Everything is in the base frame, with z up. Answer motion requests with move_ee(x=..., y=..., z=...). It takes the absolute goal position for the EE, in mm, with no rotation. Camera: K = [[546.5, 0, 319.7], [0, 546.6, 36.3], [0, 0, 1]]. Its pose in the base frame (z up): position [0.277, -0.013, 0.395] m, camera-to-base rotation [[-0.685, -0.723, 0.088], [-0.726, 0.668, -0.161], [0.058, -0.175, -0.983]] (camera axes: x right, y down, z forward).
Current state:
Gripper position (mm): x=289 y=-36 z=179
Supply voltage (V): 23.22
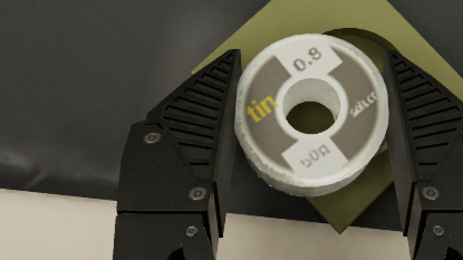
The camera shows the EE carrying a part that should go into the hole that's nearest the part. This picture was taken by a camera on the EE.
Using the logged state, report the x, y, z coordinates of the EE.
x=289 y=-36 z=179
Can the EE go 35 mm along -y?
move_ee(x=289, y=-71, z=179)
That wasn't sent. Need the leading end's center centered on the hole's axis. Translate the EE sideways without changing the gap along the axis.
move_ee(x=287, y=-58, z=179)
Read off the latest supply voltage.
23.22 V
